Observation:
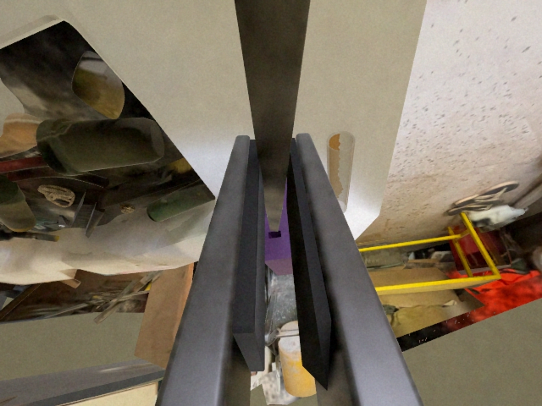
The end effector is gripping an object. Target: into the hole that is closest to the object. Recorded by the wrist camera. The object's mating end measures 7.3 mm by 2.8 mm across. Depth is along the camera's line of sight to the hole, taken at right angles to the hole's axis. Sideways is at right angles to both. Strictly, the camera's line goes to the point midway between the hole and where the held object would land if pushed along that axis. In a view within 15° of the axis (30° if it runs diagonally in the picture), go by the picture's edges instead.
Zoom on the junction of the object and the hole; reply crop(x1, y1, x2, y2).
crop(230, 170, 330, 270)
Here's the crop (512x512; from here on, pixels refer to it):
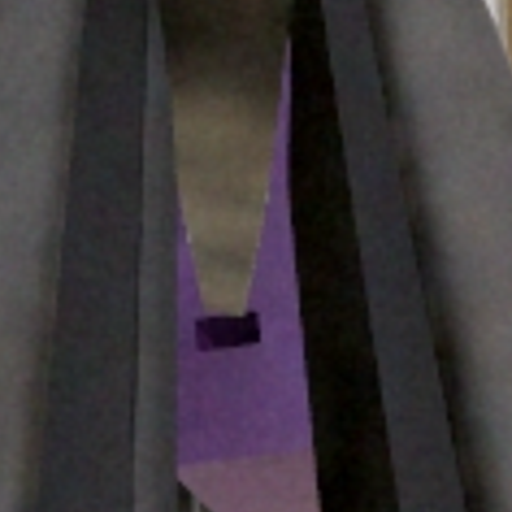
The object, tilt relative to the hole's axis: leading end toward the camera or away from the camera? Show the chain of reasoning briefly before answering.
If it were straight, the object would be seen about 26° from end-on
It's seen about 9° from end-on
Its rear end leans 26 - 9 = 17° toward the camera, so its leading end points away from the camera
Final answer: Away
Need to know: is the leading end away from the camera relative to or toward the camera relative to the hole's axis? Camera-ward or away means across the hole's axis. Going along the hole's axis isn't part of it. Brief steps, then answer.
Leading end at (224, 304), hole at (227, 331)
Gap along the axis ≈ 10.8 mm
Pushed straight in, it lands at (240, 331)
Its miss has a component of 7.0 px toward the camera
Scale that way ≈ 6.0 px/mm
Offset = 7.0 / 6.0 = 1.2 mm
Final answer: Toward
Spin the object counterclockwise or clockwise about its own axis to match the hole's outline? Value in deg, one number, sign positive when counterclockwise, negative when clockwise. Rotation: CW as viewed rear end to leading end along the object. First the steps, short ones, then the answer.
Across its leading end, its midline runs from (204, 301) to (245, 308)
Matched to the hole, that would run from (203, 306) to (245, 303)
So it's rolled about 14° clockwise
Final answer: +14
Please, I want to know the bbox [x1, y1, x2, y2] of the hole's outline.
[194, 309, 260, 352]
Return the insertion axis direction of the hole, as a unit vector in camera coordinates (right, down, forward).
[0.24, 0.48, 0.85]
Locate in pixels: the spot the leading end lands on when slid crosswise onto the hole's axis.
(210, 304)
